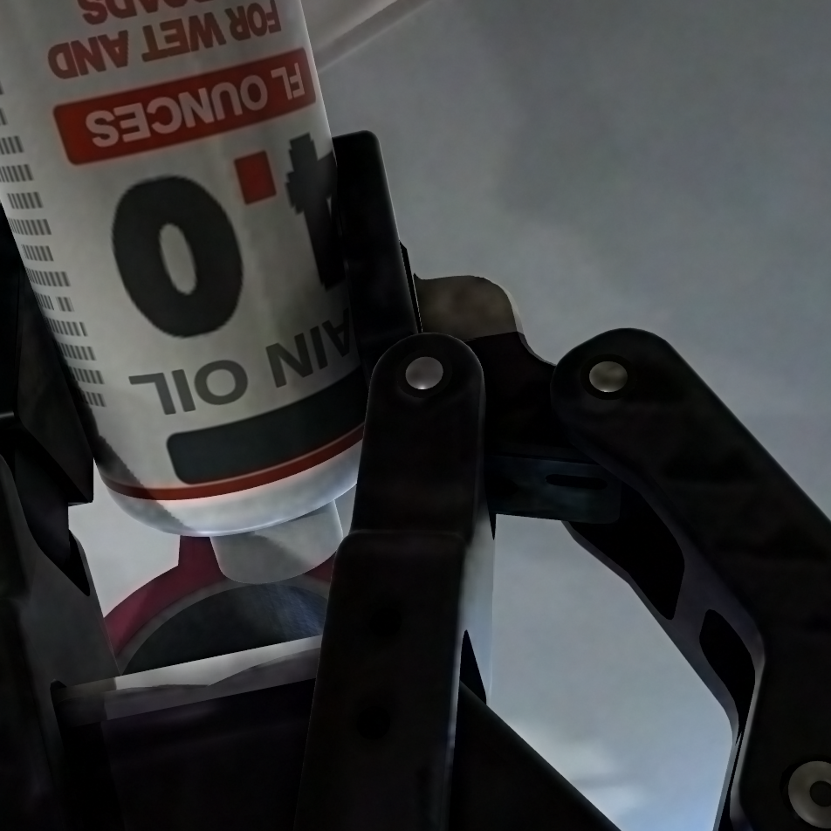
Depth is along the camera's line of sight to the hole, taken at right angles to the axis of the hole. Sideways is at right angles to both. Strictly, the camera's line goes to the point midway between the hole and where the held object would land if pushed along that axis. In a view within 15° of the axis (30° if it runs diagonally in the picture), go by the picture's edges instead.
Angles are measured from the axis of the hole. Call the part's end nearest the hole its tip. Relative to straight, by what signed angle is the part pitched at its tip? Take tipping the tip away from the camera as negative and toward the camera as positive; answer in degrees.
+15°
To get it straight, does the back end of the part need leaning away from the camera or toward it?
Toward the camera
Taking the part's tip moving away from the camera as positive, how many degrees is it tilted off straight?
-15°
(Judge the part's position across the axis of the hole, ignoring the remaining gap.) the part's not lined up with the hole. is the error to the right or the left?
to the right
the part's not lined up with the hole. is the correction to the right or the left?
to the left
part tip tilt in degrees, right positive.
-4
